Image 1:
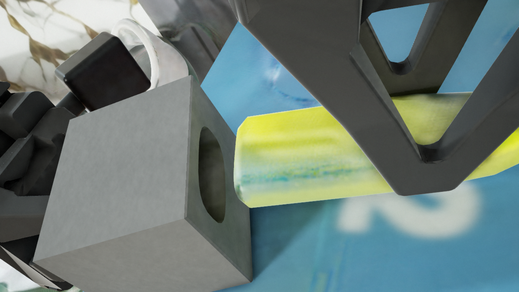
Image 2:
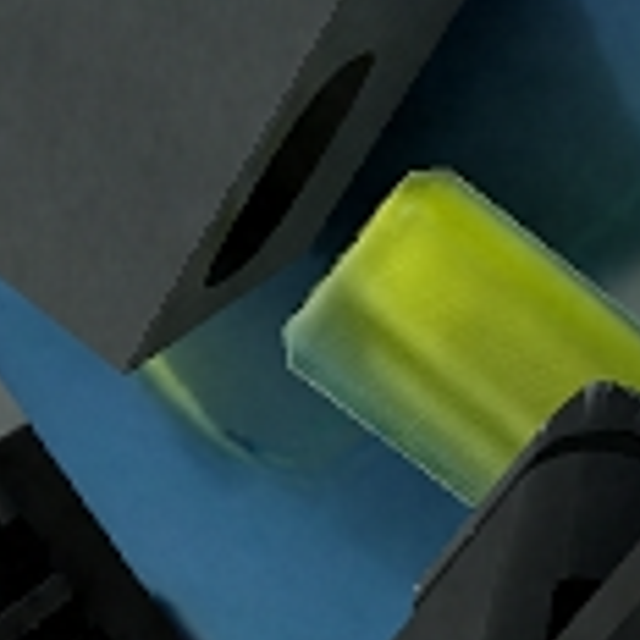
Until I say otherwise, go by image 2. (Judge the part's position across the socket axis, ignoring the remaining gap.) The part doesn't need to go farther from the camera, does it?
Yes, it does.
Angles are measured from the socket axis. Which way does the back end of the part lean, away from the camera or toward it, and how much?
Away from the camera, 11 degrees.
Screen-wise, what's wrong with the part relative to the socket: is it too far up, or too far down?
It's too far down on the screen.
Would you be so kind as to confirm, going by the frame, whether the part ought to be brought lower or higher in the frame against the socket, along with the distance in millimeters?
Higher, 3 mm
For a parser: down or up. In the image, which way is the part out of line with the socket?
down
